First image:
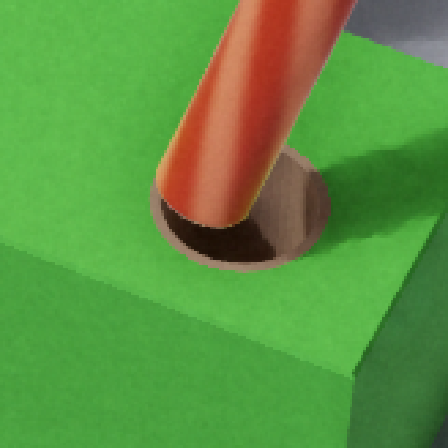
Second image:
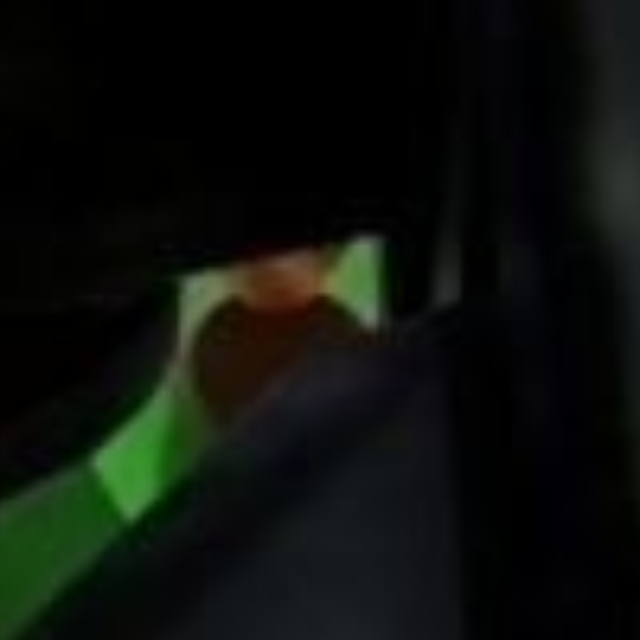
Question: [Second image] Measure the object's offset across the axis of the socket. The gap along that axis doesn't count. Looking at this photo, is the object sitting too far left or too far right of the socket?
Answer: It's sitting too far left.
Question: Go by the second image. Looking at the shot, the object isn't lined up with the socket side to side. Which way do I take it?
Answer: Right
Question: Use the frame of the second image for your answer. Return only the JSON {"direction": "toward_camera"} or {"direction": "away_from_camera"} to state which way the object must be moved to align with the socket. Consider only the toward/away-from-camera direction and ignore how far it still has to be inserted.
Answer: {"direction": "toward_camera"}
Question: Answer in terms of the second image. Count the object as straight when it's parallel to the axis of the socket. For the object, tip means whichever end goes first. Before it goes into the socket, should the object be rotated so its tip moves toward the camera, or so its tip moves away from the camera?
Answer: It should be rotated so its tip moves toward the camera.
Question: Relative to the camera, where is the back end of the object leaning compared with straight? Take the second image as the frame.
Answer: Toward the camera
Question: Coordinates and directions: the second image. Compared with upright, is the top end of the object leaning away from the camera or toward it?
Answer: toward
